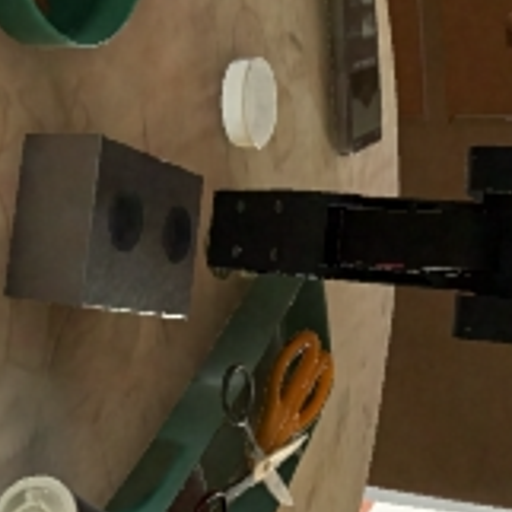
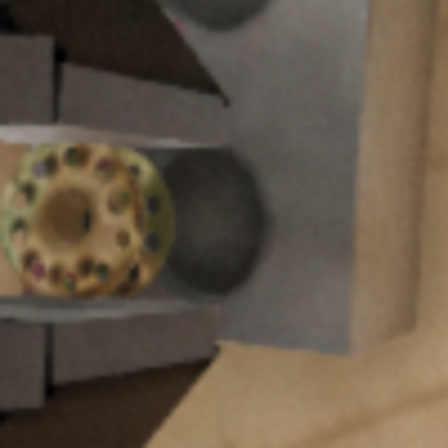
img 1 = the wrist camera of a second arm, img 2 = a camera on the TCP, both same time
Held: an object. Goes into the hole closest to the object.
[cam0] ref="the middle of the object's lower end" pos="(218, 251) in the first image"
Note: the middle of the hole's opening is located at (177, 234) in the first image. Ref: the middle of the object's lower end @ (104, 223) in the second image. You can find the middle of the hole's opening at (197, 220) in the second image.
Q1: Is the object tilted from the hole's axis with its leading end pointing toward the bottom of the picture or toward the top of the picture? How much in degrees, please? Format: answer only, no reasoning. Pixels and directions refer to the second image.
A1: 2.6 degrees down
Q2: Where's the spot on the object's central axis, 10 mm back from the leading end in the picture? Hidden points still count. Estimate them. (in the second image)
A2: (74, 222)
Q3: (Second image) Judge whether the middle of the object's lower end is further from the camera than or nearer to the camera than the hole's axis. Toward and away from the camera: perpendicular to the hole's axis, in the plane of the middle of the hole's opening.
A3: further
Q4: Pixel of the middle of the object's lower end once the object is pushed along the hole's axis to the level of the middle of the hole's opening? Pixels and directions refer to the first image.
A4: (176, 248)
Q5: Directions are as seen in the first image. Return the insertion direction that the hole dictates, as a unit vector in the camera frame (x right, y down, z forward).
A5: [-0.81, -0.01, 0.58]
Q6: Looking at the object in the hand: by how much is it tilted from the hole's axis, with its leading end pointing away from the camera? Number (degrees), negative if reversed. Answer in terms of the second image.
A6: +9.0
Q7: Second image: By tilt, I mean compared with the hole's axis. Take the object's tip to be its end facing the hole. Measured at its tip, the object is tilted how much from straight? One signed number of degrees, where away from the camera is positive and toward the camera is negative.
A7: +9.0°
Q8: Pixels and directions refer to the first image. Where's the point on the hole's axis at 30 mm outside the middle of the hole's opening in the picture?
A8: (253, 238)
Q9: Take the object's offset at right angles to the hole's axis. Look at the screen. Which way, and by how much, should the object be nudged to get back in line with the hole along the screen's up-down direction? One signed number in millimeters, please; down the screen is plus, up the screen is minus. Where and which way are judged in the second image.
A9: +1.0 mm
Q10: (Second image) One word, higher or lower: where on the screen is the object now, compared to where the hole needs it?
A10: higher
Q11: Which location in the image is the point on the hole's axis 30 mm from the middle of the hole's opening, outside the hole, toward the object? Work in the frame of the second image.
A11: (88, 233)
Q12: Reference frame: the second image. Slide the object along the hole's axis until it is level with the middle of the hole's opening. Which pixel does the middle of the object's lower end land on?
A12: (164, 216)
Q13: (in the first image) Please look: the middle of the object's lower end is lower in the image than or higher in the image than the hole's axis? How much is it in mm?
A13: 5.3 mm lower
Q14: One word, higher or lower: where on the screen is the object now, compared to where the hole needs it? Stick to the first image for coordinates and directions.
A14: lower
